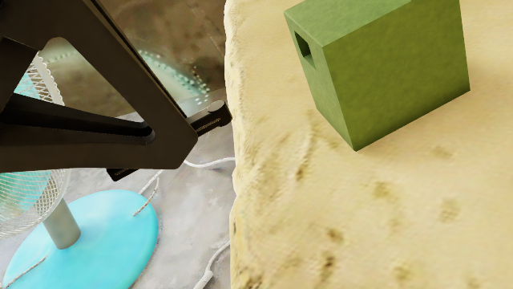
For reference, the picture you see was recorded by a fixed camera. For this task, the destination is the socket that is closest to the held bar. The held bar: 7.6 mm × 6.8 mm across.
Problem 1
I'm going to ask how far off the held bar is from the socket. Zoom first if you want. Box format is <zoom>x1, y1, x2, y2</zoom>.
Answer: <zoom>150, 0, 330, 180</zoom>
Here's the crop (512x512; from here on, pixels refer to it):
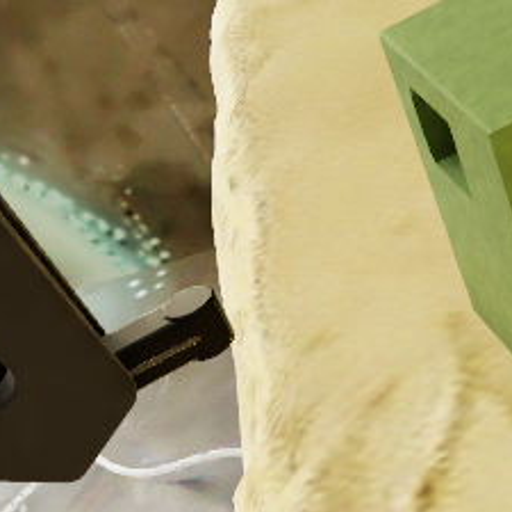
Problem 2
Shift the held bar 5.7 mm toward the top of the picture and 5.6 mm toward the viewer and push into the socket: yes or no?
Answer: No. Roll the held bar 6 degrees clockwise, as seen from its back end. Then make that move, and guide it straight in.
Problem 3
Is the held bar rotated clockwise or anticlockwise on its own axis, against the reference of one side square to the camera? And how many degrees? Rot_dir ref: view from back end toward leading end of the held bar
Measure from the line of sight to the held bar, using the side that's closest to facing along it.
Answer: clockwise, 27 degrees
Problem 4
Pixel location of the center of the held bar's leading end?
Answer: (223, 308)
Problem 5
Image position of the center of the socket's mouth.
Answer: (440, 142)
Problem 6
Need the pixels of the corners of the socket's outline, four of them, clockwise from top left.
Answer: (406, 83), (448, 122), (474, 202), (432, 160)
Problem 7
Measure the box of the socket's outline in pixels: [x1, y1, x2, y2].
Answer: [406, 83, 474, 202]
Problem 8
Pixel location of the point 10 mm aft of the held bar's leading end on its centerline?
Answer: (151, 346)
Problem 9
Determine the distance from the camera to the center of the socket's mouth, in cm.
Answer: 19.8 cm
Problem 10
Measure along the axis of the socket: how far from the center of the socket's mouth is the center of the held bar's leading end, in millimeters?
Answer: 32.0 mm
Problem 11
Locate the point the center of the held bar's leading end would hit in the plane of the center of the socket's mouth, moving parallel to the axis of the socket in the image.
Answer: (452, 188)
